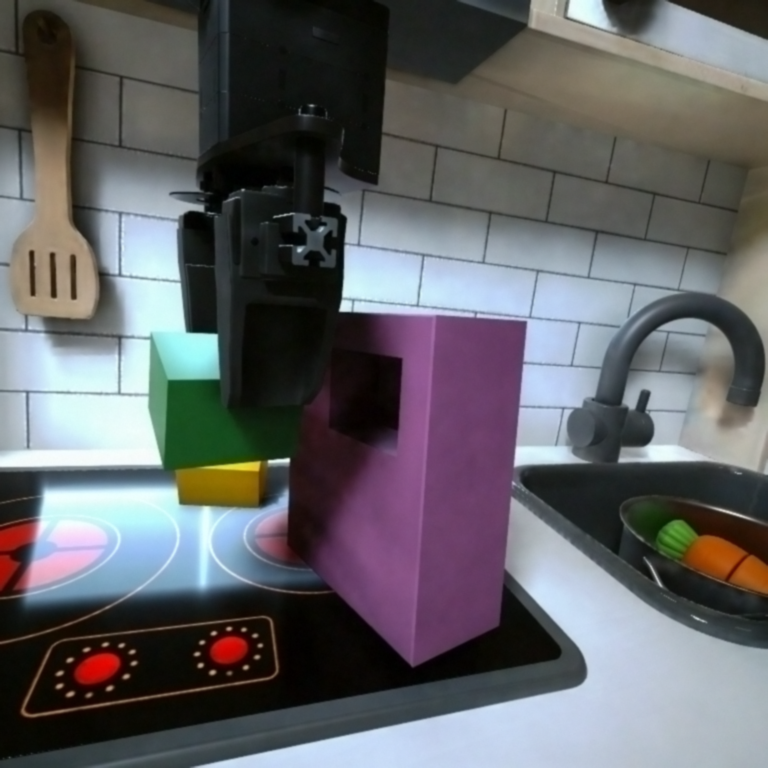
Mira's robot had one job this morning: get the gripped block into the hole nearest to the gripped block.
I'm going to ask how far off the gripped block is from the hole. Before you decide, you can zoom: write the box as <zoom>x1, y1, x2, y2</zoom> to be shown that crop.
<zoom>90, 180, 450, 540</zoom>
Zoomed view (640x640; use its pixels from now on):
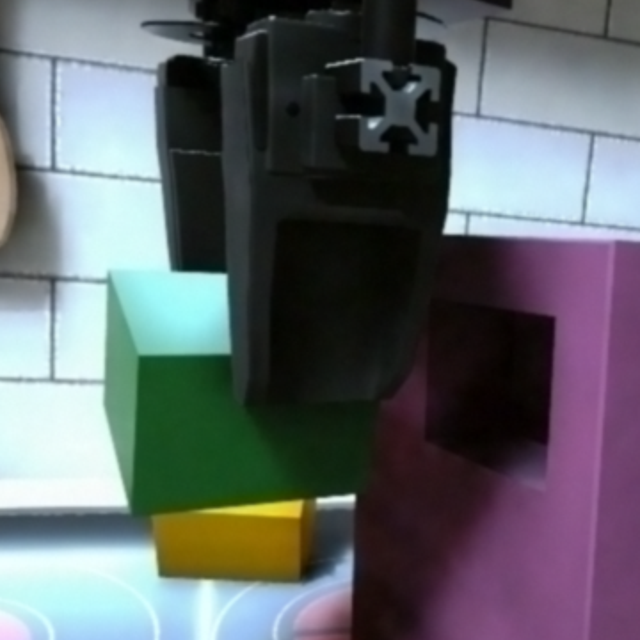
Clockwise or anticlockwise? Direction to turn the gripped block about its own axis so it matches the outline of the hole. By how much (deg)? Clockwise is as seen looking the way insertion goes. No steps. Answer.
Anticlockwise, 15.3 deg
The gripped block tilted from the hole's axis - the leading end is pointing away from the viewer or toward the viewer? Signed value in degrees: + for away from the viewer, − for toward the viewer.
-3.7
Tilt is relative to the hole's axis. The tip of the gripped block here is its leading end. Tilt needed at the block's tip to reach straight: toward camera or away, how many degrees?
Away, 3.7°
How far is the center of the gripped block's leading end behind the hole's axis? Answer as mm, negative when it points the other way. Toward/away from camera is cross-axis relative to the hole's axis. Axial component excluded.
+9.2
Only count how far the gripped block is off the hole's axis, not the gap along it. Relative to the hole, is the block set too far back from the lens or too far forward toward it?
Too far back from the lens, 9.2 mm.
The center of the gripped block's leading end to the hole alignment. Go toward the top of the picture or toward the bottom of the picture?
Down
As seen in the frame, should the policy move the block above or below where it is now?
Below
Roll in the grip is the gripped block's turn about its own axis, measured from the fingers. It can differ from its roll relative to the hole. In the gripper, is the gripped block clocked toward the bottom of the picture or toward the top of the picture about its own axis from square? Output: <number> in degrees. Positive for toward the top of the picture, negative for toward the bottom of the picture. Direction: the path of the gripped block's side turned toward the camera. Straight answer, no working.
-10.0
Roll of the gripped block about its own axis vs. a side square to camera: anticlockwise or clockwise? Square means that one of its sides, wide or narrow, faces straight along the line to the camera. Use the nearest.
Clockwise
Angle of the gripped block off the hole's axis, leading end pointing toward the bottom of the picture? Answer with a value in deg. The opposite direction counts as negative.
+1.2
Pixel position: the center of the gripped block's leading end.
(339, 378)
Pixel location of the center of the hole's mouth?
(482, 386)
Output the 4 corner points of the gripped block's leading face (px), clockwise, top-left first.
(315, 277), (387, 352), (366, 493), (301, 397)
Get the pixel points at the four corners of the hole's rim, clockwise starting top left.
(430, 297), (555, 316), (545, 493), (424, 440)
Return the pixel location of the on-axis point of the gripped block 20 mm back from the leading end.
(225, 380)
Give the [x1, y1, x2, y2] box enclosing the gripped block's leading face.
[301, 277, 387, 493]
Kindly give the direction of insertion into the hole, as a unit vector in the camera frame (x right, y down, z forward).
[0.81, -0.03, 0.58]
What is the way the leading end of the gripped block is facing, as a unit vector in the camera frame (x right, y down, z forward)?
[0.85, -0.01, 0.53]
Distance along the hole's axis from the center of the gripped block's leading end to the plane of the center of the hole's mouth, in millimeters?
24.9 mm
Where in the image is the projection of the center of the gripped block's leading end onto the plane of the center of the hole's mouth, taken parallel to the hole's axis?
(456, 372)
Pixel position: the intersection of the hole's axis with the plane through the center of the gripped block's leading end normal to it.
(361, 393)
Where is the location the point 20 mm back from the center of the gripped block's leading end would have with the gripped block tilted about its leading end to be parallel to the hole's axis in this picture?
(227, 383)
